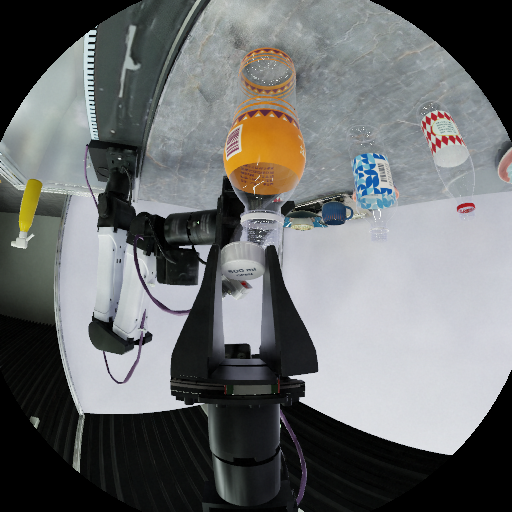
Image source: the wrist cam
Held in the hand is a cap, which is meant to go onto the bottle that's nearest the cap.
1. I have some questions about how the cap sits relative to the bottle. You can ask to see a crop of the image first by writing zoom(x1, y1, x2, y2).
zoom(170, 170, 300, 300)
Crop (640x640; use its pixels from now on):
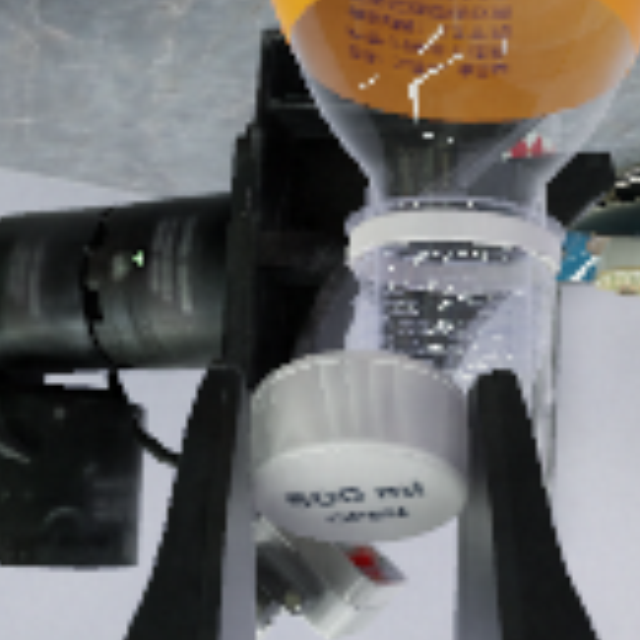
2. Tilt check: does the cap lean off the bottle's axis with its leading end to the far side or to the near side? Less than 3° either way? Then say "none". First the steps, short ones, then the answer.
If it were straight, the cap would be seen about 84° from end-on
It's seen about 58° from end-on
Its tail end leans 84 - 58 = 26° to the near side, so its leading end points to the far side
=> Far side
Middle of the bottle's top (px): (451, 365)
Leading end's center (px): (359, 412)
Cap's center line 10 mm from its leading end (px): (358, 476)
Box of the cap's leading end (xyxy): [251, 350, 468, 464]
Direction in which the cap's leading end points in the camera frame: [-0.02, -0.86, 0.52]
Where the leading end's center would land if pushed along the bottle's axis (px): (362, 362)
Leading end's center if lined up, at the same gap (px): (449, 415)
